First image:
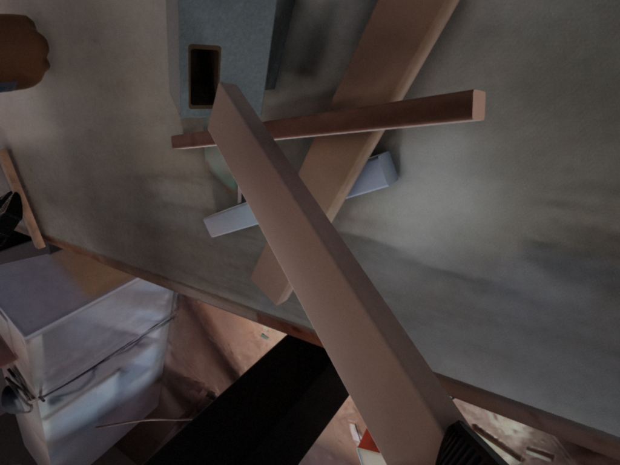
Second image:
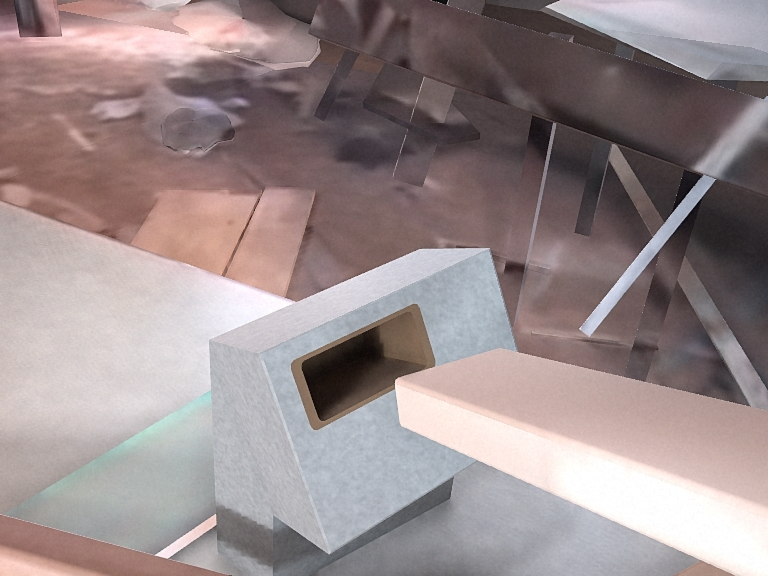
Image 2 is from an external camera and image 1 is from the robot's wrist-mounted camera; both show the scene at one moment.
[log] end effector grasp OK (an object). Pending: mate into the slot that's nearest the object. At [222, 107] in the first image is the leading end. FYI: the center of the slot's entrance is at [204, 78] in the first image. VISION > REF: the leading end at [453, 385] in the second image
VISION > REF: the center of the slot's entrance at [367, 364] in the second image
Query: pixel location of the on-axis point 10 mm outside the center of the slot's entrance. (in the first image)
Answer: [209, 86]
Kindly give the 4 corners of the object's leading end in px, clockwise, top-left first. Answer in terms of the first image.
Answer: [218, 81], [237, 85], [224, 131], [207, 129]
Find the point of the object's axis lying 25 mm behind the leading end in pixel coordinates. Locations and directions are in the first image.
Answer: [238, 135]
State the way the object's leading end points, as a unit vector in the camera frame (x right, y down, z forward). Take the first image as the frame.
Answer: [-0.45, -0.71, 0.54]
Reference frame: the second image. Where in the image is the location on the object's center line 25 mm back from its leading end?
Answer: [537, 413]
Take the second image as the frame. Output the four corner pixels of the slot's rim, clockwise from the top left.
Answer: [299, 362], [411, 309], [428, 366], [320, 423]
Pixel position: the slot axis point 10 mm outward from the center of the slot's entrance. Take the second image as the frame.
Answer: [389, 369]
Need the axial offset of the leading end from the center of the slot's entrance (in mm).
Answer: 33.8
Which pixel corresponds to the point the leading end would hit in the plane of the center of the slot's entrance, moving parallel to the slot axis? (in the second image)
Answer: [368, 365]
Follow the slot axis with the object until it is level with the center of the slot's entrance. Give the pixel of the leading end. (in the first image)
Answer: [205, 78]
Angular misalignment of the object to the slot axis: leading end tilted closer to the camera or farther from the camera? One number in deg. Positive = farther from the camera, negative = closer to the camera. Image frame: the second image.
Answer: +1
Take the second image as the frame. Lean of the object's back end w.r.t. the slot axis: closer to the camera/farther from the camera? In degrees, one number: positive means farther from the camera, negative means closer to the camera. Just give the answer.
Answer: -1
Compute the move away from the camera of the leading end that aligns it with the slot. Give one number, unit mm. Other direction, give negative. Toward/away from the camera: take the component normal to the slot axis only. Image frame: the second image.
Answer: -0.4
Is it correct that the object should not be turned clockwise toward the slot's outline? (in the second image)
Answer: Yes
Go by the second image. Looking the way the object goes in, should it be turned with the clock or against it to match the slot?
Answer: Against it
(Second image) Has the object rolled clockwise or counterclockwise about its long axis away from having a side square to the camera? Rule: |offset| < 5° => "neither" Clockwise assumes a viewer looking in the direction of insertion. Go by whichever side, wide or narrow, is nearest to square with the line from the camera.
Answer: counterclockwise
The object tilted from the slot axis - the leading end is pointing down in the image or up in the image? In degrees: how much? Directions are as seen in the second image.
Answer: 3° up
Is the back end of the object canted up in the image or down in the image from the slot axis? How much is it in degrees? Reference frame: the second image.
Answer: 3° down
